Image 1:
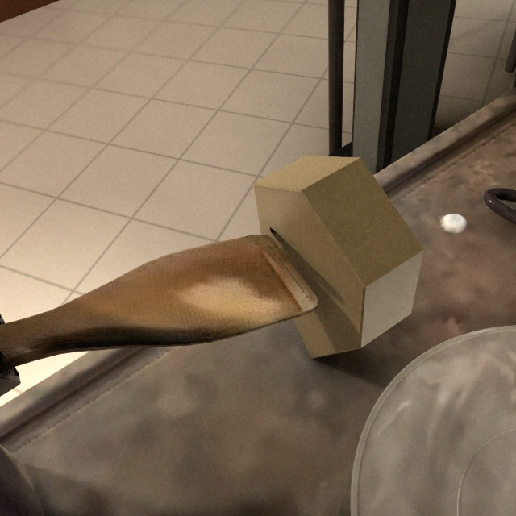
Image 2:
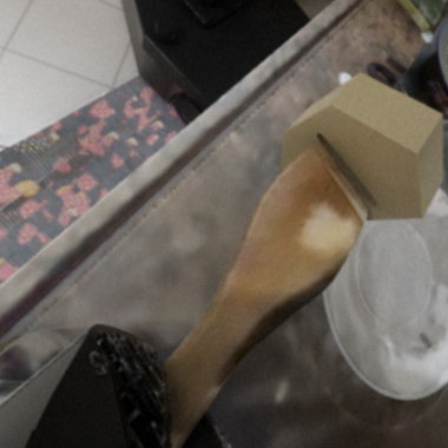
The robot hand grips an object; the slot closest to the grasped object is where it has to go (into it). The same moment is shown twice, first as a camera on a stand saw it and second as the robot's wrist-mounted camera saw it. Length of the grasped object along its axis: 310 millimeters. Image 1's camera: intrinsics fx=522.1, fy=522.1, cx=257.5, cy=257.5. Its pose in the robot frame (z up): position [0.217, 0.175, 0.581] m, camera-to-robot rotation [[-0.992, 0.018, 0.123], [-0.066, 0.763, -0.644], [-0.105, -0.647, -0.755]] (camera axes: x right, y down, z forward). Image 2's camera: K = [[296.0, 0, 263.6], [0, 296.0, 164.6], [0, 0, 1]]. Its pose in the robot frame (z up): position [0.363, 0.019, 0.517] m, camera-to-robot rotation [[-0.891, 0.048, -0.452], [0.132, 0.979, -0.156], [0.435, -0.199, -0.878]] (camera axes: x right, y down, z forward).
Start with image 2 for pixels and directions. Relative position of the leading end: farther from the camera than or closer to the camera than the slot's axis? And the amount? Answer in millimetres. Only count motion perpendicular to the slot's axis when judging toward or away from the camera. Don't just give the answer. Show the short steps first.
Image 2: leading end at (343,176), slot at (347,171)
Image 1: leading end at (292,267), slot at (304,264)
Let g be the gap along the axis, d the offset away from image 2's camera, and s the offset to the right in image 2
s ≈ -0.4 mm
In image 2 it looks 4.5 mm out along the axis: 0.81 g + 0.59 d = 4.5
In image 1 it looks -1.7 mm across the axis (down is positive): 0.86 d + 0.51 s = -1.7
Solving: g = 6.8 mm, d = -1.7 mm
Answer: 1.7 mm closer

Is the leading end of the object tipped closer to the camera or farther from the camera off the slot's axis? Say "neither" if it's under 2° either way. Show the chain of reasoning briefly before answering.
If it were straight, the object would be seen about 55° from end-on
It's seen about 39° from end-on
Its rear end leans 55 - 39 = 16° closer to the camera, so its leading end points farther from the camera
Answer: farther
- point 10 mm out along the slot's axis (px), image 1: (289,273)
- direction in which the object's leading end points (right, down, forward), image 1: [0.88, -0.23, 0.42]
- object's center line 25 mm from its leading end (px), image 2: (326,198)
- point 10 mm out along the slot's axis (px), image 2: (340,181)
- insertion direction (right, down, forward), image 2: [0.63, -0.63, 0.45]
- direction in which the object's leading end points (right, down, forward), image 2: [0.56, -0.48, 0.68]
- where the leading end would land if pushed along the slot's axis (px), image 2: (348,169)
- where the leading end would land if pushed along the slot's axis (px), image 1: (303,261)

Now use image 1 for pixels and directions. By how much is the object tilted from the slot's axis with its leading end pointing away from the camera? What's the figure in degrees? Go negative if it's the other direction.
9

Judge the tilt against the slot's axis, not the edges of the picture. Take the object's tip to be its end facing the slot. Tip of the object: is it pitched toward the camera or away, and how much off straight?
Away, 9°

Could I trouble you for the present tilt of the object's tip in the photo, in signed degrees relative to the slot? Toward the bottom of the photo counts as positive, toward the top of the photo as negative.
+14°

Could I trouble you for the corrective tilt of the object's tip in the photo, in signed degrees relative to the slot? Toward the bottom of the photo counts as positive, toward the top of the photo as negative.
-14°
